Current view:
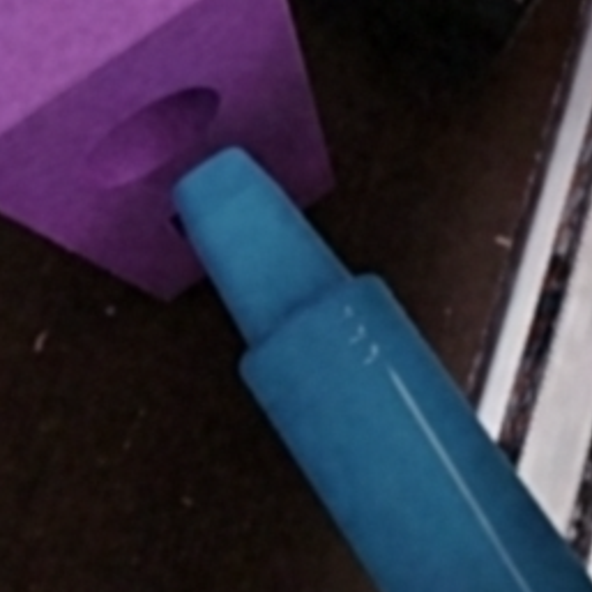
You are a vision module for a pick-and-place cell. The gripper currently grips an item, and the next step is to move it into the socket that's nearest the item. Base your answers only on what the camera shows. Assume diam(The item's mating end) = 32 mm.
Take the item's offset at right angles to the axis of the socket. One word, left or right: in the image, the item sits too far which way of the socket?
right

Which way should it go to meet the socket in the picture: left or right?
Left

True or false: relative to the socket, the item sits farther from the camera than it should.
False

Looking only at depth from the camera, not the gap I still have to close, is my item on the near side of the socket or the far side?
It's on the near side.

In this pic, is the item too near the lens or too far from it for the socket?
Too near
